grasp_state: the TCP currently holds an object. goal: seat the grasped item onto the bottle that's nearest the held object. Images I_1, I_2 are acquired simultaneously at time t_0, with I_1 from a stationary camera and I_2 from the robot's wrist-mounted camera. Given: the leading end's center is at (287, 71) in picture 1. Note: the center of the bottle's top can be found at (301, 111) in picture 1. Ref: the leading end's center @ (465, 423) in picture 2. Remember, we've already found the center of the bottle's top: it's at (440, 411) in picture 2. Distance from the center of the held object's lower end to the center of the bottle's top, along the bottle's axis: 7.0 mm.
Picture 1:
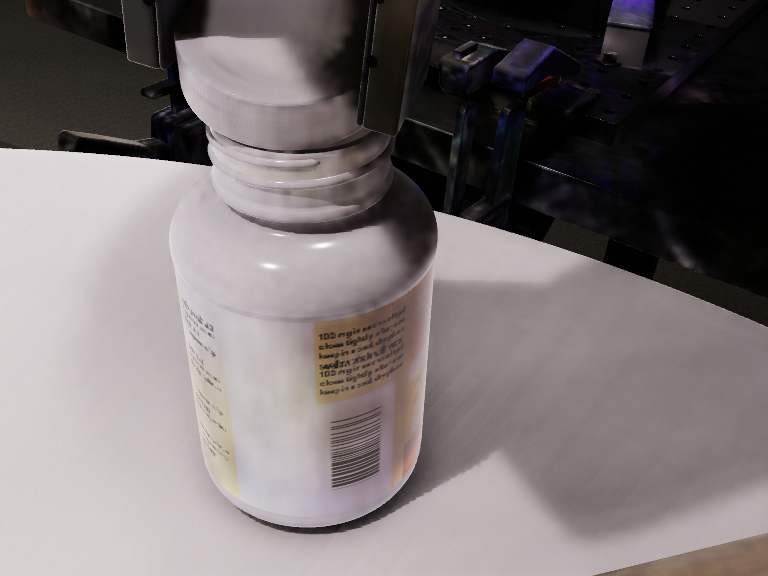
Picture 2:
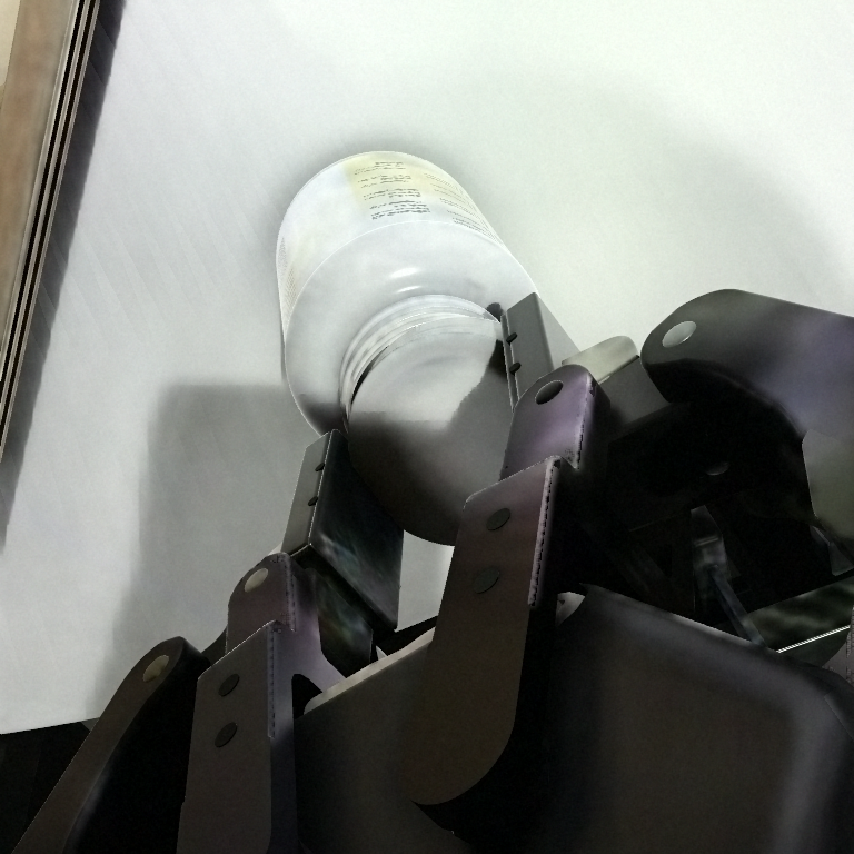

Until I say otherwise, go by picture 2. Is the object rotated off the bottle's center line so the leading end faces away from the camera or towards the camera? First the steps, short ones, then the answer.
Leading end at (465, 423)
10 mm back along its center line: (459, 441)
If it were straight, that would be at (476, 450)
The difference has a component of 12.9 px towards the camera
At about 4.9 px/mm, that's 12.9 / 4.9 = 2.6 mm
Its back end leans asin(2.6 / 10) = 15° that way, so its leading end points away from the camera
Final answer: away
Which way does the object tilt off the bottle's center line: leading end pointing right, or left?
right
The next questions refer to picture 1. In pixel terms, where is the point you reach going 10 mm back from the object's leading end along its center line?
(285, 29)
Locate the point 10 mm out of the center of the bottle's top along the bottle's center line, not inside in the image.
(299, 61)
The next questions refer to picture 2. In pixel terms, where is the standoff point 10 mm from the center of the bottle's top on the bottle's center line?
(450, 436)
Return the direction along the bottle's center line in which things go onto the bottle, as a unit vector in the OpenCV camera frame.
[-0.16, -0.47, 0.87]
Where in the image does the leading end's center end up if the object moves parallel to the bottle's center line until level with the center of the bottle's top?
(458, 406)
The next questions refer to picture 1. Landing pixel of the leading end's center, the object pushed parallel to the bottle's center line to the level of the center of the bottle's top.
(288, 105)
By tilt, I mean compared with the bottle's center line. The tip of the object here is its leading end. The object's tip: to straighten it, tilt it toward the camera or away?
Toward, by 20°.
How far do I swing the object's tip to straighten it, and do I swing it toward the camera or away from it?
20°, toward the camera
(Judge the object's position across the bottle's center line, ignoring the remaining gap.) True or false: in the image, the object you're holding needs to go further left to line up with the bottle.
False
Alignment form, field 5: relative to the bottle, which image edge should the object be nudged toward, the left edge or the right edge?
Right edge
